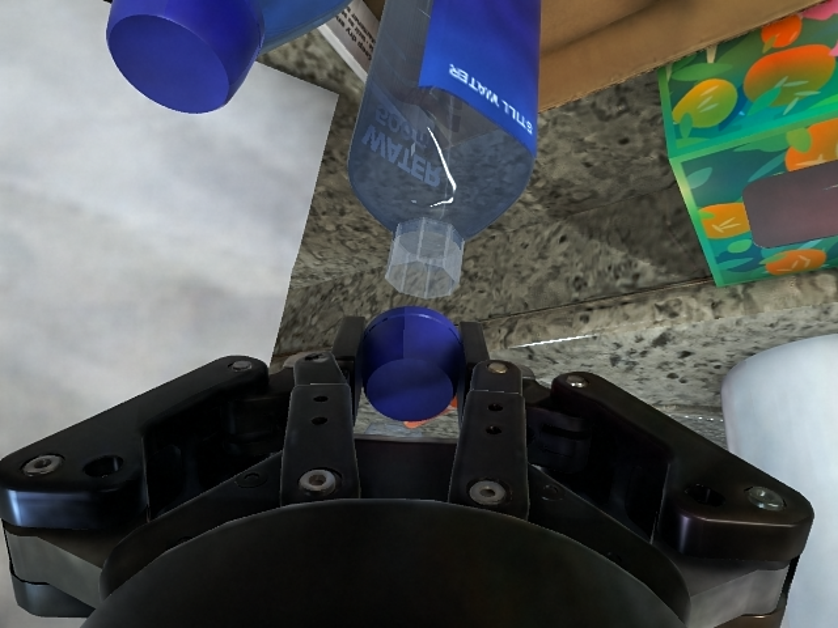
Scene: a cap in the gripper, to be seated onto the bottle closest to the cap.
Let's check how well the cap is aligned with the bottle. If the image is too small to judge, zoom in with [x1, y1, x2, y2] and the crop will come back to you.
[280, 250, 500, 470]
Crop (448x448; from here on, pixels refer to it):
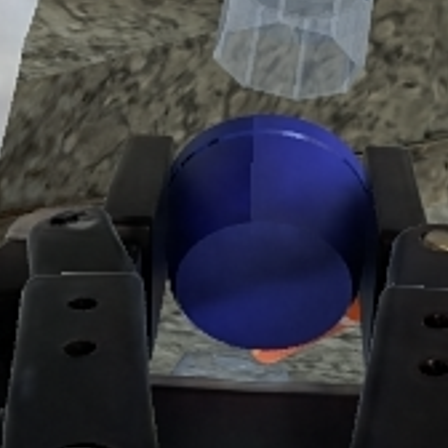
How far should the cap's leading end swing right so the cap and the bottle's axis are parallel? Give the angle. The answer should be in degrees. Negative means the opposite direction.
+4
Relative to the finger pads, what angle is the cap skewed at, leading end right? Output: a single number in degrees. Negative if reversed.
0
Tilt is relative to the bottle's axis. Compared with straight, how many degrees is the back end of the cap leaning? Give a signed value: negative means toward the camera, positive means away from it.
-26°
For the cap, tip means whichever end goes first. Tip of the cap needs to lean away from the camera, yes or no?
No
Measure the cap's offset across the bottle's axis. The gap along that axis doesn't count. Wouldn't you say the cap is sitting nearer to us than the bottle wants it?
Yes
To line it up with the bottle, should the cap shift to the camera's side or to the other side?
the other side
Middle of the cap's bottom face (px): (267, 193)
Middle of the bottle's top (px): (287, 61)
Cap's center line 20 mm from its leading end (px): (263, 281)
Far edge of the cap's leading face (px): (259, 267)
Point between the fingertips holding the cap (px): (266, 200)
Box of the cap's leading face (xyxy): [167, 110, 368, 267]
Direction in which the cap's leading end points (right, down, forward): [0.02, -0.59, 0.81]
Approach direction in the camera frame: [0.14, -0.87, 0.47]
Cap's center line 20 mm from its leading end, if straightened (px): (247, 314)
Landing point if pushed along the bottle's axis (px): (290, 52)
